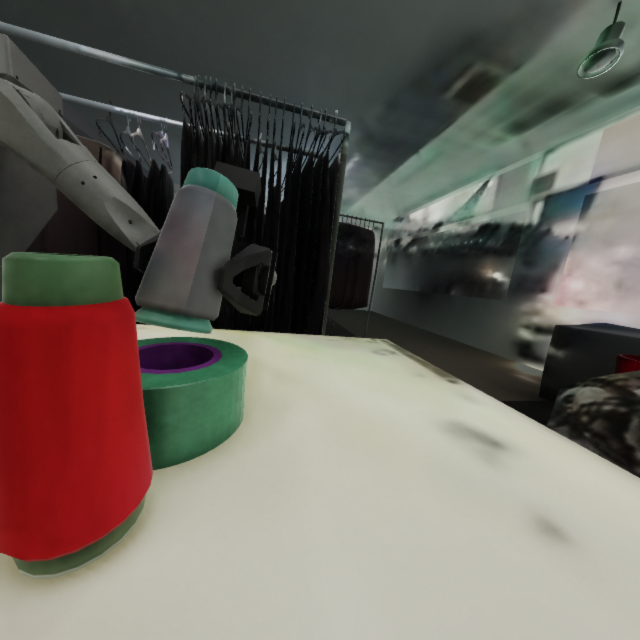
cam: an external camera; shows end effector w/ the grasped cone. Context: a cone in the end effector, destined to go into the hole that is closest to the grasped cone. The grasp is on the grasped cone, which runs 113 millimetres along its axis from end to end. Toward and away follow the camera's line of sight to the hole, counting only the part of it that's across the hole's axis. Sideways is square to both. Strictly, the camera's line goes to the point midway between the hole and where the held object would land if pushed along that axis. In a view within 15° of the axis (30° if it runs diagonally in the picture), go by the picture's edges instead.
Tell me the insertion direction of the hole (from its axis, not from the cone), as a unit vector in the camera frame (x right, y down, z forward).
[-0.11, 0.98, 0.17]
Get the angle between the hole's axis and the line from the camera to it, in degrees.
71.0°
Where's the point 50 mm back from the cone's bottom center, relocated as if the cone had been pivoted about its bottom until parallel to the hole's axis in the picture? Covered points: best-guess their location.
(175, 254)
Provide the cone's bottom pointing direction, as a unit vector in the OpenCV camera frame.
[-0.20, 0.98, -0.09]
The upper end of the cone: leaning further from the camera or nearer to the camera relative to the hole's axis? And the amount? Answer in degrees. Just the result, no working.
further, 10.0°
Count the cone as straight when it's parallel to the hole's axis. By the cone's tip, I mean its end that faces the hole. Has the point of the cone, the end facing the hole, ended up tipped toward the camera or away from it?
Toward the camera
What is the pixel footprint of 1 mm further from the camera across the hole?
0.5
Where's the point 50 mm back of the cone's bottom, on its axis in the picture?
(191, 260)
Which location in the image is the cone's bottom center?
(174, 327)
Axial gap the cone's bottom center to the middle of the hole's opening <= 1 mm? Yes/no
no
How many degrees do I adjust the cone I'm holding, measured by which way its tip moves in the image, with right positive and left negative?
12.1°
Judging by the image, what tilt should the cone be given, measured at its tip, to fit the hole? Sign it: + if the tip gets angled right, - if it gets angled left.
12.1°
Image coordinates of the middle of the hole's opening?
(173, 355)
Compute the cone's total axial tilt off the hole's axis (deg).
15.6°
